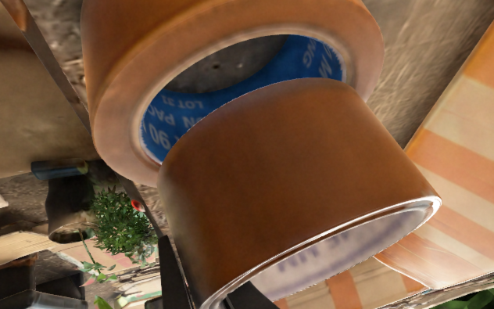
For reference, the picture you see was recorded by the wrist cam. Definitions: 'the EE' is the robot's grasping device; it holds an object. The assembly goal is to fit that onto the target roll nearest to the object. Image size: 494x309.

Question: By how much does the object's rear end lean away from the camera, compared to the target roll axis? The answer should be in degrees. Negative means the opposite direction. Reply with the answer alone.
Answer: -1
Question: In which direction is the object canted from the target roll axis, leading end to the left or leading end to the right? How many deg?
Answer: Left, 4°
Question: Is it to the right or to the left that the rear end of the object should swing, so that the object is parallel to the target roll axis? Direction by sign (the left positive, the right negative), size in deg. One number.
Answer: +4
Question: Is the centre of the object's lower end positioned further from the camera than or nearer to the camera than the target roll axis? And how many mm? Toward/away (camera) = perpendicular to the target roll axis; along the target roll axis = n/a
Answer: Further, 19.6 mm
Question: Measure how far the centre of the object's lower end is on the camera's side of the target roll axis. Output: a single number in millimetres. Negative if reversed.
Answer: -19.6
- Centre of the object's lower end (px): [263, 158]
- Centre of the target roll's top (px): [247, 121]
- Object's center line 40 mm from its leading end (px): [307, 248]
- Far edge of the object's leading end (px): [277, 194]
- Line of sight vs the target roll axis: 57°
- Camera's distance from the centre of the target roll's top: 13.2 cm
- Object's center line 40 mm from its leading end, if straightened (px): [300, 252]
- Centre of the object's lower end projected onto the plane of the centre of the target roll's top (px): [257, 143]
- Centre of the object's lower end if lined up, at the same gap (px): [253, 136]
